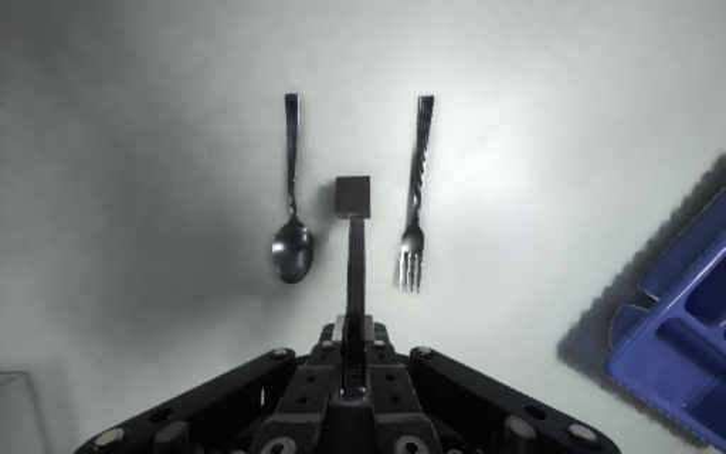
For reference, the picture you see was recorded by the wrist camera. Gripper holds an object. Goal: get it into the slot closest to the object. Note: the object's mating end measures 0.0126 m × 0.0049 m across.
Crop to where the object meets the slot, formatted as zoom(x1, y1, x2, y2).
zoom(280, 160, 430, 310)
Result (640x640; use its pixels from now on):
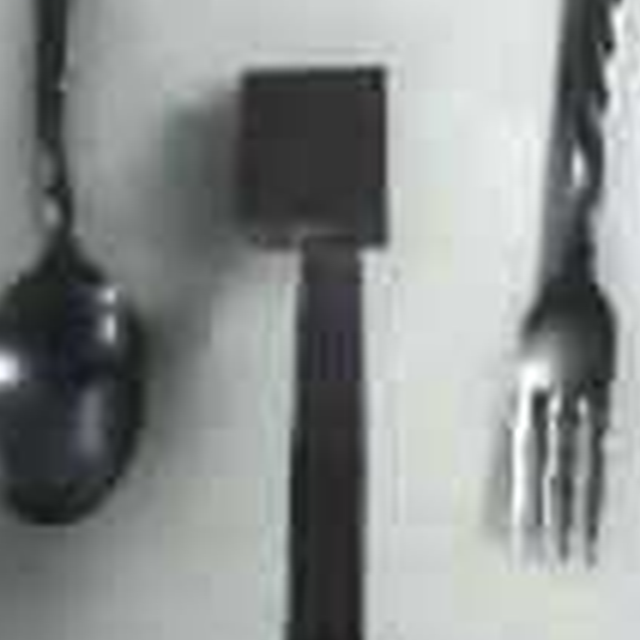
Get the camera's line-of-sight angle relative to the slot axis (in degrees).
68.3°
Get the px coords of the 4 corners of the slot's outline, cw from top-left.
[291, 227], [364, 226], [365, 238], [295, 239]
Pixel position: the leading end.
[330, 242]
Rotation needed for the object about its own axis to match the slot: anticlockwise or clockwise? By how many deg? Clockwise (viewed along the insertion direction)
Hard to tell from this view: probably between 24.0° clockwise and 21.0° anticlockwise. I'd look again from closer, or from another side.
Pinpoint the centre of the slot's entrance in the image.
[329, 233]
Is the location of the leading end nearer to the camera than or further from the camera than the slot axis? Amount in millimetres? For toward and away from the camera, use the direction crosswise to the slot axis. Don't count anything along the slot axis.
Can't tell exactly from this view: somewhere between 2.0 mm nearer and 12.0 mm further. A closer look or another angle would help.
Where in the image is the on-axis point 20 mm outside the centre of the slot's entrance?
[328, 329]
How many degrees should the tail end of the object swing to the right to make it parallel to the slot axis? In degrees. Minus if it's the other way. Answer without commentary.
0.4
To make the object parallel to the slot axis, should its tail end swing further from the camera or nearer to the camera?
further
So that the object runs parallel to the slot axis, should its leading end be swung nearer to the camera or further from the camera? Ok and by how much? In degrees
nearer, 21.3°
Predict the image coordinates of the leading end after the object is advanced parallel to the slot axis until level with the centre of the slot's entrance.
[330, 233]
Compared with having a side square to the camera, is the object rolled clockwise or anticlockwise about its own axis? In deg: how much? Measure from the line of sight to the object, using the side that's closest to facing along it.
Can't tell exactly from this view: somewhere between 42.0° clockwise and 3.0° anticlockwise. I'd look again from closer, or from another side.
